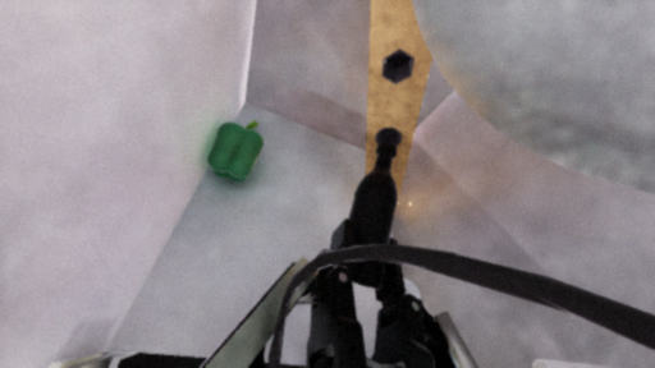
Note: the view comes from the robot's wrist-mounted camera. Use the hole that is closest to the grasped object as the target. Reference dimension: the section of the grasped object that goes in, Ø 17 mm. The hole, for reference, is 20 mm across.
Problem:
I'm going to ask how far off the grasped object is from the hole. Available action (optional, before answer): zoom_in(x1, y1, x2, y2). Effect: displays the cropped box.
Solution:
zoom_in(320, 90, 450, 220)
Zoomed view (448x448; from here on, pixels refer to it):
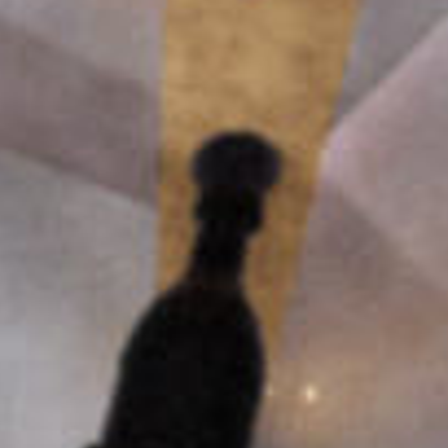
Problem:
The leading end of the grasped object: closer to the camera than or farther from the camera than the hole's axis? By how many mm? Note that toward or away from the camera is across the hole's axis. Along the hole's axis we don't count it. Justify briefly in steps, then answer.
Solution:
Leading end at [231, 199], hole at [235, 168]
Gap along the axis ≈ 13.0 mm
Pushed straight in, it lands at [234, 166]
Its miss has a component of 1.6 px closer to the camera
Scale that way ≈ 3.2 px/mm
Offset = 1.6 / 3.2 = 0.5 mm
Answer: closer, 0.5 mm
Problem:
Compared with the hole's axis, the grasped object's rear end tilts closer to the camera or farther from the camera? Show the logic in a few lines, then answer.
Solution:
Leading end at [231, 199]
50 mm back along its center line: [188, 385]
If it were straight, that would be at [214, 360]
The difference has a component of 34.4 px farther from the camera
At about 2.87 px/mm, that's 34.4 / 2.87 = 12.0 mm
Its rear end leans asin(12.0 / 50) = 14° that way, so its leading end points closer to the camera
Answer: farther
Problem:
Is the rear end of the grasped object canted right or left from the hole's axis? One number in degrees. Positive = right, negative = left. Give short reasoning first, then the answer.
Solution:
Leading end at [231, 199]
50 mm back along its center line: [188, 385]
If it were straight, that would be at [214, 360]
The difference has a component of 25.0 px left
At about 4.92 px/mm, that's 25.0 / 4.92 = 5.1 mm
Its rear end leans asin(5.1 / 50) = 6° that way, so its leading end points right
Answer: -6
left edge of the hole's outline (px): [195, 166]
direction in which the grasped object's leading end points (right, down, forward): [0.29, -0.88, 0.38]
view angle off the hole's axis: 38°
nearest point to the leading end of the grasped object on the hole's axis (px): [232, 201]
